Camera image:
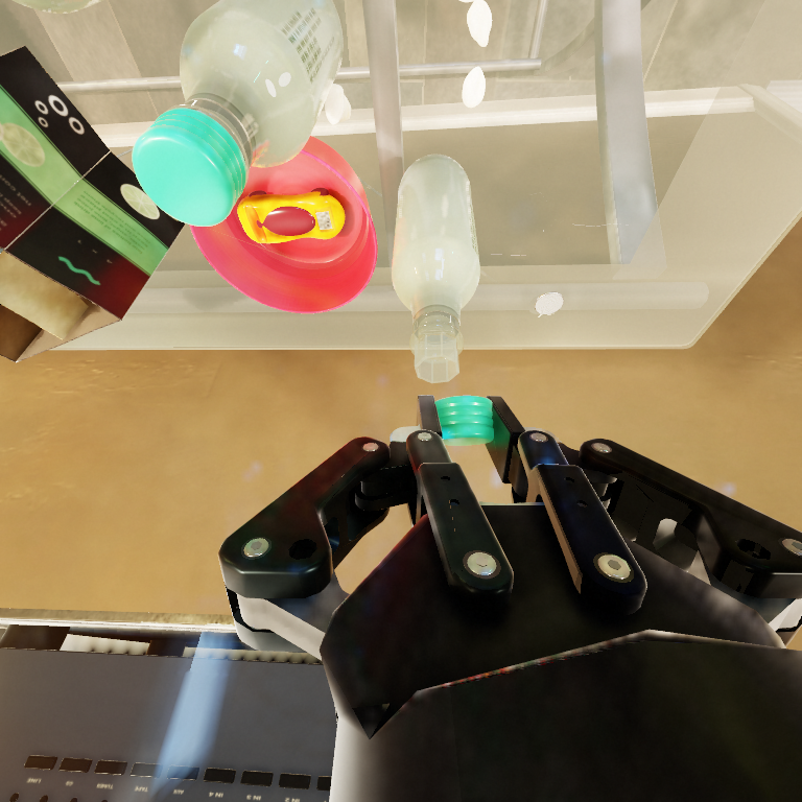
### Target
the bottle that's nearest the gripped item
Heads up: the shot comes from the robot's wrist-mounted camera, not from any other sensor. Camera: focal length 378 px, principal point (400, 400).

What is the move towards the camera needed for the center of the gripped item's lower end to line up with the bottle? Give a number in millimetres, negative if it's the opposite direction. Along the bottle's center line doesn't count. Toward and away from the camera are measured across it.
5

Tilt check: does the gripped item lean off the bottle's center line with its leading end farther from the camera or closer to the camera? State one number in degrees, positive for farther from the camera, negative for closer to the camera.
-20.4

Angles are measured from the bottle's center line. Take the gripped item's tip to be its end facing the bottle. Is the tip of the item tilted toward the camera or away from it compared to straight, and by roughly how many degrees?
Toward the camera, 20.4°

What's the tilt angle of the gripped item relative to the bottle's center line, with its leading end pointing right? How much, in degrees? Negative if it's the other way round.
-0.1
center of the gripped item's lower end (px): (461, 403)
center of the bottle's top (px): (437, 369)
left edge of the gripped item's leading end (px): (431, 404)
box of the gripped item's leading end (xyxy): [431, 394, 492, 410]
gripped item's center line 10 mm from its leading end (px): (462, 425)
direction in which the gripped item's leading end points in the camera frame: [-0.01, -0.97, 0.26]
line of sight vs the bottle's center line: 50.2°
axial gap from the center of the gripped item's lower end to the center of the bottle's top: 15 mm
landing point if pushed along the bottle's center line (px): (459, 375)
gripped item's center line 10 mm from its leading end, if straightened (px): (462, 422)
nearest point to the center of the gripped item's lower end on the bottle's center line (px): (437, 397)
